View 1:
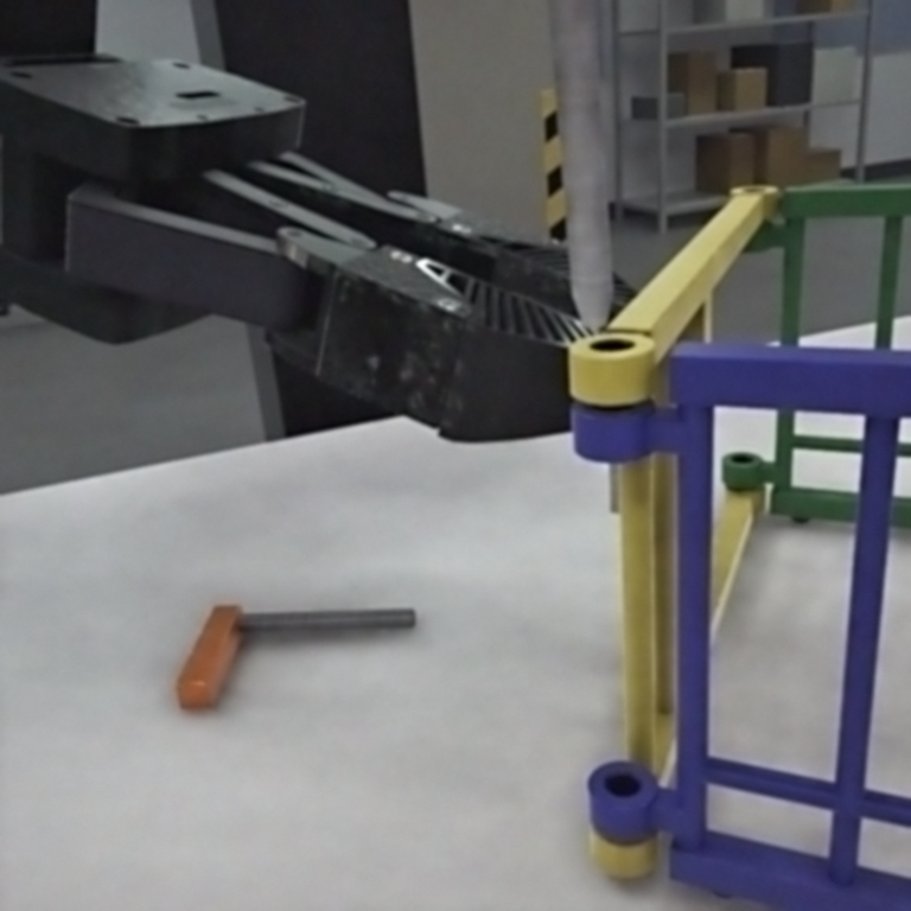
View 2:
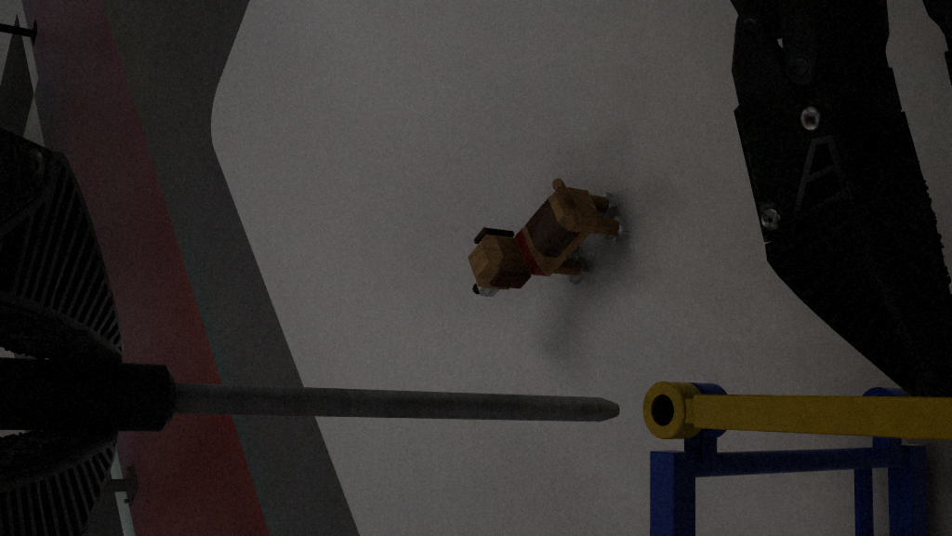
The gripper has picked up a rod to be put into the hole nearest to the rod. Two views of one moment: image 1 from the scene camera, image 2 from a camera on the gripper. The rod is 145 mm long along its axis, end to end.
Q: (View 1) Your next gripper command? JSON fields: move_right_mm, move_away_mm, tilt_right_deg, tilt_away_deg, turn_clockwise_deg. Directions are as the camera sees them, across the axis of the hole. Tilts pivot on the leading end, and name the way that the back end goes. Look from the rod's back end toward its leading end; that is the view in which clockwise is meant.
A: {"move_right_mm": 2.6, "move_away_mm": 9.6, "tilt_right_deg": 2, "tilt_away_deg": 5, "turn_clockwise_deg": 0}
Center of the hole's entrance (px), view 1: [612, 345]
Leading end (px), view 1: [595, 324]
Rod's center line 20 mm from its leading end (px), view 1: [585, 191]
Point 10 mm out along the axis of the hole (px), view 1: [610, 284]
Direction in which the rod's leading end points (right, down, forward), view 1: [0.14, 0.88, 0.45]
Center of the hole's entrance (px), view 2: [662, 410]
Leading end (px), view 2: [615, 410]
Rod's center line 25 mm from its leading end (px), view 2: [531, 407]
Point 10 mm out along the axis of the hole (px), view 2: [632, 410]
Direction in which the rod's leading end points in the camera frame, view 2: [0.86, 0.09, 0.50]
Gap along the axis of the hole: 6 mm
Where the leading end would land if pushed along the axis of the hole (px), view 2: [633, 410]
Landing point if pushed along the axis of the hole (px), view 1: [596, 363]

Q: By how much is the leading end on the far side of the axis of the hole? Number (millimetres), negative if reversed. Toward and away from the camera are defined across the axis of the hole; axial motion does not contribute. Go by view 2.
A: 10
